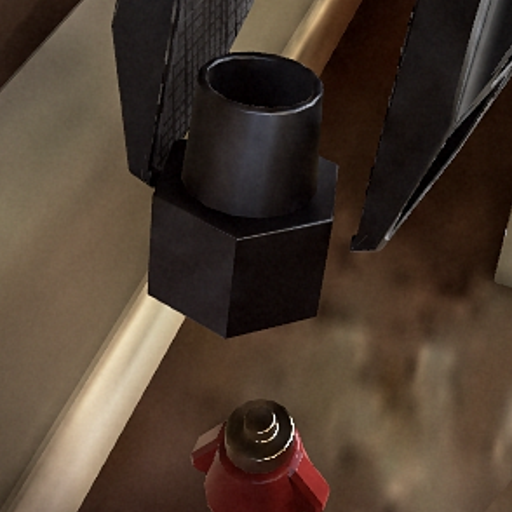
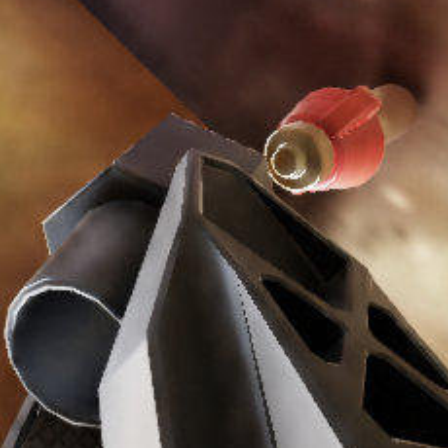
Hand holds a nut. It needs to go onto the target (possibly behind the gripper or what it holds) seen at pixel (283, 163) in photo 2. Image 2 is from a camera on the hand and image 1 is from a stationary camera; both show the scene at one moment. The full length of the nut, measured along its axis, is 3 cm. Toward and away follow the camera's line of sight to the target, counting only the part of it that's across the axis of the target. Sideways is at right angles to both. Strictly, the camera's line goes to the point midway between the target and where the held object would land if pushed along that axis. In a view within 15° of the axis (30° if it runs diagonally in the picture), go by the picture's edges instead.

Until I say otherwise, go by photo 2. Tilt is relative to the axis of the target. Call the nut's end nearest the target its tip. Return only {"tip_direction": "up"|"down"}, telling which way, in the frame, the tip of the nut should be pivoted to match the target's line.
{"tip_direction": "down"}
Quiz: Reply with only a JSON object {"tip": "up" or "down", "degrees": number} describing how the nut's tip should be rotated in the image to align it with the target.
{"tip": "down", "degrees": 13}
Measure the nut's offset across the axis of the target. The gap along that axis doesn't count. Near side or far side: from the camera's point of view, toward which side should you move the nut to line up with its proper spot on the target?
Far side
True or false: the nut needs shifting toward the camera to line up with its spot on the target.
False
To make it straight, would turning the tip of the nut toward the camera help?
Yes
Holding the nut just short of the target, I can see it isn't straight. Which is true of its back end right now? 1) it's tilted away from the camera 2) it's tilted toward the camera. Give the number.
2
